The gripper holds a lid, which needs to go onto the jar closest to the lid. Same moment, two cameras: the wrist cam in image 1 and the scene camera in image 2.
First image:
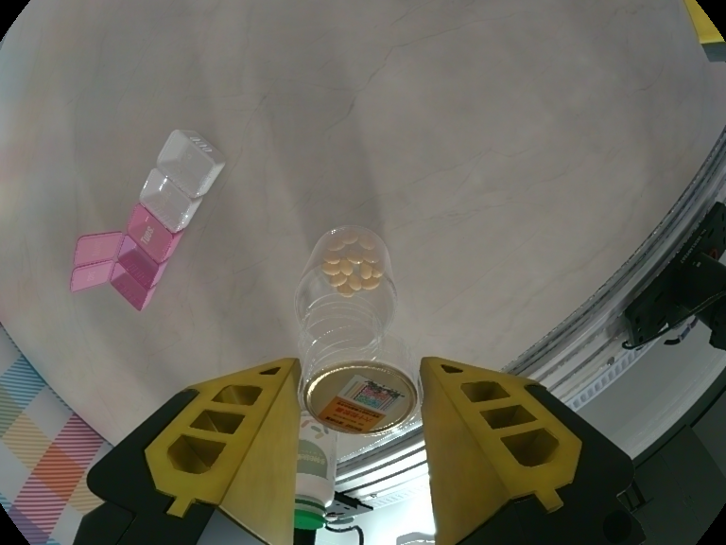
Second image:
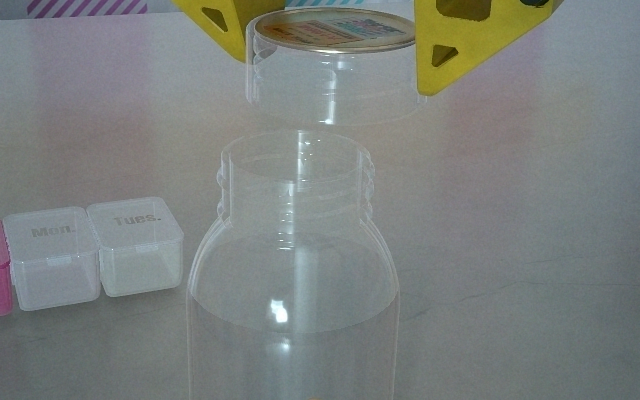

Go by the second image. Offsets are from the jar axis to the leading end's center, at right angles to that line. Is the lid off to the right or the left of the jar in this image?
The right

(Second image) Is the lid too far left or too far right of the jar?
right

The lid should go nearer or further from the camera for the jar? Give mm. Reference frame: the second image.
Further, 1 mm.

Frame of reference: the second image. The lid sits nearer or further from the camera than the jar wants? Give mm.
Nearer, 1 mm.
